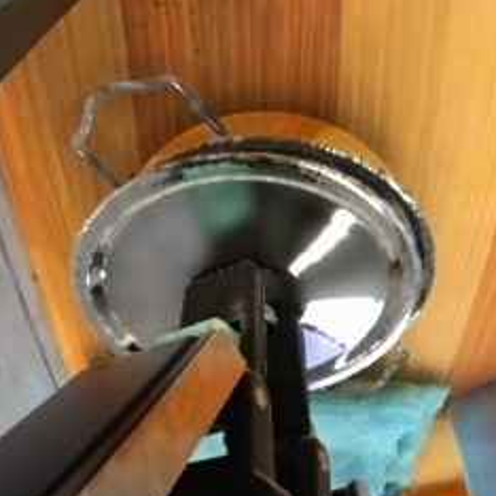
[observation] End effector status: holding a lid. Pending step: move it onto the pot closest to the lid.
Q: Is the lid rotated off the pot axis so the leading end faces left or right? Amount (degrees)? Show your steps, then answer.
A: Leading end at (245, 293)
10 mm back along its center line: (244, 320)
If it were straight, that would be at (243, 320)
The difference has a component of 0.8 px right
At about 3.69 px/mm, that's 0.8 / 3.69 = 0.2 mm
Its back end leans asin(0.2 / 10) = 1° that way, so its leading end points left
So: Left, 1°
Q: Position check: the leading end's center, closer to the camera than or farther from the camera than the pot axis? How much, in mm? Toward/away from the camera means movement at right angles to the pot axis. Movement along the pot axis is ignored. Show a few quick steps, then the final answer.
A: Leading end at (245, 293), pot at (264, 285)
Gap along the axis ≈ 3.6 mm
Pushed straight on, it lands at (245, 284)
Its miss has a component of 0.3 px farther from the camera
Scale that way ≈ 2.4 px/mm
Offset = 0.3 / 2.4 = 0.1 mm
So: Farther, 0.1 mm
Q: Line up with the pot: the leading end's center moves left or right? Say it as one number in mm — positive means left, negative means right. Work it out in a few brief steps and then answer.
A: Leading end at (245, 293), pot at (264, 285)
Gap along the axis ≈ 3.6 mm
Pushed straight on, it lands at (245, 284)
Its miss has a component of 18.1 px left
Scale that way ≈ 3.48 px/mm
Offset = 18.1 / 3.48 = 5.2 mm
So: -5.2
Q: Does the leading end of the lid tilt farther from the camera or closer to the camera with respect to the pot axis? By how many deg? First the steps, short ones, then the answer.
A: Leading end at (245, 293)
10 mm back along its center line: (244, 320)
If it were straight, that would be at (243, 320)
The difference has a component of 0.0 px farther from the camera
At about 2.36 px/mm, that's 0.0 / 2.36 = 0.0 mm
Its back end leans asin(0.0 / 10) = 0° that way
So: 0°
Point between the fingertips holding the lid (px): (247, 305)
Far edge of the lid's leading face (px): (241, 379)
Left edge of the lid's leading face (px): (97, 285)
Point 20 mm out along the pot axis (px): (261, 339)
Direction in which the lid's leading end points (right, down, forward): [0.09, -0.55, 0.83]
